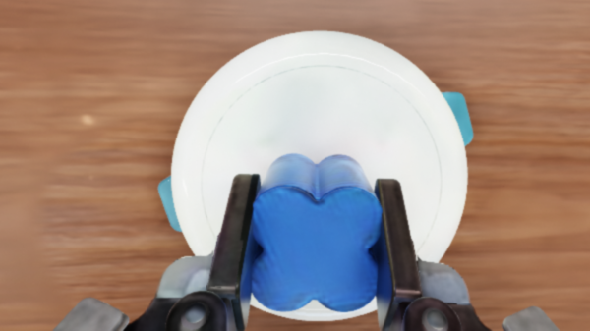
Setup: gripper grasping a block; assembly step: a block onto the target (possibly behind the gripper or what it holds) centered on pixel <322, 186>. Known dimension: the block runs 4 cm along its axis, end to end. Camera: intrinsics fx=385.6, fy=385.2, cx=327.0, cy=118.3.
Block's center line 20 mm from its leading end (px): (315, 222)
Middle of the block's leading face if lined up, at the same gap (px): (322, 189)
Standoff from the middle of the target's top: 3 mm
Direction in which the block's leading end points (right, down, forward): [-0.04, -0.13, 0.99]
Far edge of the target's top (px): (336, 320)
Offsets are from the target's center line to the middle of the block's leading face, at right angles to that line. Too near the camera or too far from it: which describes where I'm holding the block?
Too far from it.
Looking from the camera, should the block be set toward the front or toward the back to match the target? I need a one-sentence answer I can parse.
It should be set toward the front.
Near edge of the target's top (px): (306, 42)
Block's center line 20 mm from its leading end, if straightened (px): (316, 220)
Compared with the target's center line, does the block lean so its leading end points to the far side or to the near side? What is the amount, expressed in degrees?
1 degree to the near side
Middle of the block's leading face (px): (315, 201)
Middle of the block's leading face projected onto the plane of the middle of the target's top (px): (315, 198)
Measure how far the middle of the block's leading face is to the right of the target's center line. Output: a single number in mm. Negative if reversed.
-3
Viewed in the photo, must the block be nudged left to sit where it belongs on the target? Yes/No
No
